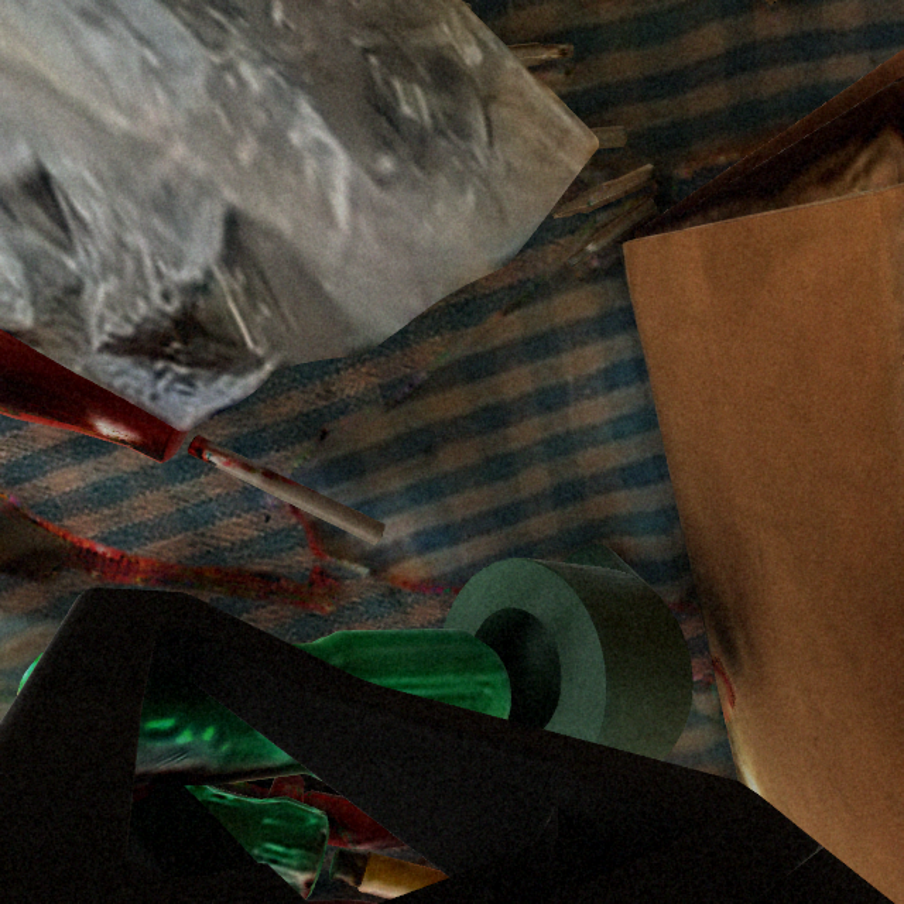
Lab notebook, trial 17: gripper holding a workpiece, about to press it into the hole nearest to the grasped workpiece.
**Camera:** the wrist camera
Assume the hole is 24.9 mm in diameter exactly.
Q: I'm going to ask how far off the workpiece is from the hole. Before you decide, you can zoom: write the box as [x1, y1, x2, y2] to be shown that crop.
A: [0, 344, 560, 904]
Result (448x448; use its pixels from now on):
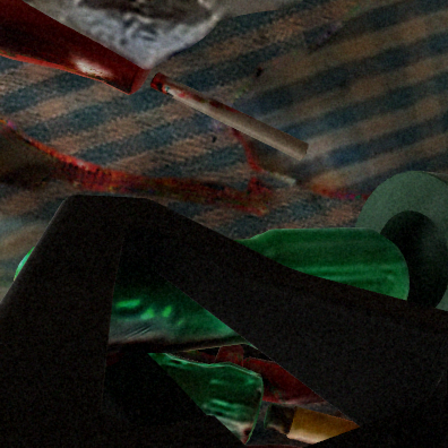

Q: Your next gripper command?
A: Shift the workpiece 3.2 mm toward the top of the picture and 4.7 mm nearer to the camera. Then slide it straight in.
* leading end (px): (385, 277)
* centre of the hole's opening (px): (409, 261)
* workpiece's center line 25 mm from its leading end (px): (303, 285)
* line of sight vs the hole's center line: 42°
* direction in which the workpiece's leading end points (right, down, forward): [0.74, 0.18, 0.65]
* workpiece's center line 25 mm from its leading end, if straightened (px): (303, 284)
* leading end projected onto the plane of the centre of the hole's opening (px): (397, 276)
